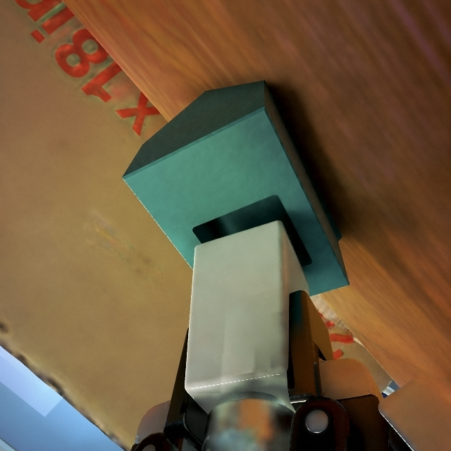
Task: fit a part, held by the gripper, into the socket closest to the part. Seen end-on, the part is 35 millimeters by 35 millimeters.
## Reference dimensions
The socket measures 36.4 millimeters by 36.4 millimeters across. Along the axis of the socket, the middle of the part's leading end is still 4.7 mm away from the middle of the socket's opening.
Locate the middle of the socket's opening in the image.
(253, 246)

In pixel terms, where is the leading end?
(253, 264)

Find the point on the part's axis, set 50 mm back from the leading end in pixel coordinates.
(252, 382)

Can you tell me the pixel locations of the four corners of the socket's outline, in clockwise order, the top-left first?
(190, 228), (276, 193), (313, 263), (234, 289)

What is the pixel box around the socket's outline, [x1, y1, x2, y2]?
[190, 193, 313, 289]

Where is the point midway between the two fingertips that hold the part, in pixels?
(256, 325)

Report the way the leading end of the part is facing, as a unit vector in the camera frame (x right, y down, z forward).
[0.06, -0.60, 0.80]

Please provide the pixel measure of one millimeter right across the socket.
2.5

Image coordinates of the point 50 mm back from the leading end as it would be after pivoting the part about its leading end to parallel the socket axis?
(250, 380)

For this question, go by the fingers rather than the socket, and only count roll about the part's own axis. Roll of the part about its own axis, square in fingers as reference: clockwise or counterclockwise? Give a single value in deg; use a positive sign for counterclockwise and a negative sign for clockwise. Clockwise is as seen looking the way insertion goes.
-5.5

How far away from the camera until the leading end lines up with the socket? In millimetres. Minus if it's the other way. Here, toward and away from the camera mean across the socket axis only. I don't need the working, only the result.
-5.3

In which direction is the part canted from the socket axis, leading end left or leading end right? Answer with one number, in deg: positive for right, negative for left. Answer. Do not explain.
-0.9

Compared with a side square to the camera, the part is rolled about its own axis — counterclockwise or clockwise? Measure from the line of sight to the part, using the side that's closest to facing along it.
counterclockwise

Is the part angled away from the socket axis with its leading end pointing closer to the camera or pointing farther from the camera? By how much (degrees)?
closer, 1.2 degrees

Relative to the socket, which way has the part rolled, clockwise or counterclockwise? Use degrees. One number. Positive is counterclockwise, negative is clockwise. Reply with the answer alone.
-4.7

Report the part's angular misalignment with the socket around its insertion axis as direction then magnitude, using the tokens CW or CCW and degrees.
CW 4.7
